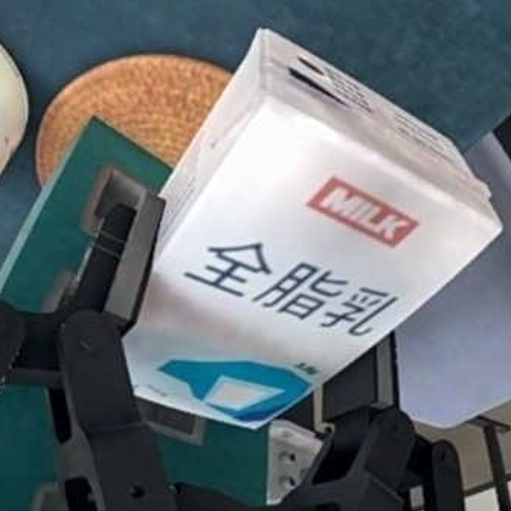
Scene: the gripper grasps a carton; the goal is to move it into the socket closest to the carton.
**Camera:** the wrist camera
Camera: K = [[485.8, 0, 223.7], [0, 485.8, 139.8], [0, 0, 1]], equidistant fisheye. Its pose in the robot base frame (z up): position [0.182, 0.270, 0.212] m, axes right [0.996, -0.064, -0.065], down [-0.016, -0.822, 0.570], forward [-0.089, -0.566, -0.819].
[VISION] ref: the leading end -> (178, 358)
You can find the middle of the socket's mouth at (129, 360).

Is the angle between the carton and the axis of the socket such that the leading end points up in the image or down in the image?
down
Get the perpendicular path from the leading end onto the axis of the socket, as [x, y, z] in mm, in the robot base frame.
[-6.2, 5.7, -3.0]
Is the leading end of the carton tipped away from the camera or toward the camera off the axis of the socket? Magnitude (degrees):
away, 4°
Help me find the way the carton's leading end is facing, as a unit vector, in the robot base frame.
[-0.54, -0.84, 0.07]
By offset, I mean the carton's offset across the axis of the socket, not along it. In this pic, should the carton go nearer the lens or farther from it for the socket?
Nearer
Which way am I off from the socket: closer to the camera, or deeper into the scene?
Deeper into the scene.
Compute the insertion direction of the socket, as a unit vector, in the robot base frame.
[-0.68, -0.74, 0.00]
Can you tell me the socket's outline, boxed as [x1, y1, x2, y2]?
[33, 277, 204, 437]
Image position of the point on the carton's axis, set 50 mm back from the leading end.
(254, 277)
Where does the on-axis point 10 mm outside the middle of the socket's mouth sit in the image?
(142, 352)
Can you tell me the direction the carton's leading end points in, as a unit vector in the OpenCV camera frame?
[-0.49, 0.74, 0.47]
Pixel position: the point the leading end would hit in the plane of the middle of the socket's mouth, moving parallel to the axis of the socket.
(146, 375)
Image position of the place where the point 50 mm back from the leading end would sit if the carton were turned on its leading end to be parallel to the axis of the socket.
(279, 297)
